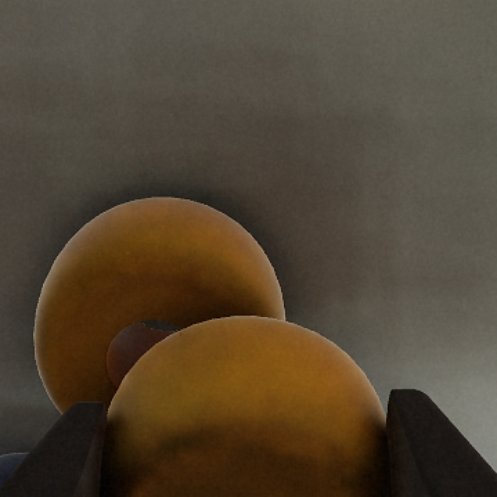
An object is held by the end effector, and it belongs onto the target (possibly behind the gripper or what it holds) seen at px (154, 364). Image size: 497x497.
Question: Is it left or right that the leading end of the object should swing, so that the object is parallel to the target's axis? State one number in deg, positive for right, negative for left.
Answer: +2
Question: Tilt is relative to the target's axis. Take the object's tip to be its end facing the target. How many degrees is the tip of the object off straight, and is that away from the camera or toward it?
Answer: 8°, toward the camera
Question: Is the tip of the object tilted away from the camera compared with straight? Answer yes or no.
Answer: no
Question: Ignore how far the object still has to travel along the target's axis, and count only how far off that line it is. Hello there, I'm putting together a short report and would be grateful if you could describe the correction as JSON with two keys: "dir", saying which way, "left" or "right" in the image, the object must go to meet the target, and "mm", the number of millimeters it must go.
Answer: {"dir": "left", "mm": 10.1}
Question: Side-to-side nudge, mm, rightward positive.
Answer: -10.1 mm
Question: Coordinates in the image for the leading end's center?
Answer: (246, 411)
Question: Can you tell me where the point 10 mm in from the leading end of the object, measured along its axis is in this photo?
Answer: (245, 478)
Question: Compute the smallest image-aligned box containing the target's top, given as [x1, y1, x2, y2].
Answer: [40, 259, 268, 463]
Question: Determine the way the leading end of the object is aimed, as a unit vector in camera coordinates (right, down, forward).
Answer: [0.02, -0.48, 0.88]
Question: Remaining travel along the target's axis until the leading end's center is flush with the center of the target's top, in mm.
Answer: 7.4 mm
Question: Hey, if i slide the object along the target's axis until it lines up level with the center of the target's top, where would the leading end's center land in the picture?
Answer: (247, 376)
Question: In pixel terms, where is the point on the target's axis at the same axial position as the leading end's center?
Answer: (148, 399)
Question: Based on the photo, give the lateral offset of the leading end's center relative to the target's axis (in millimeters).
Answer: 10.1 mm
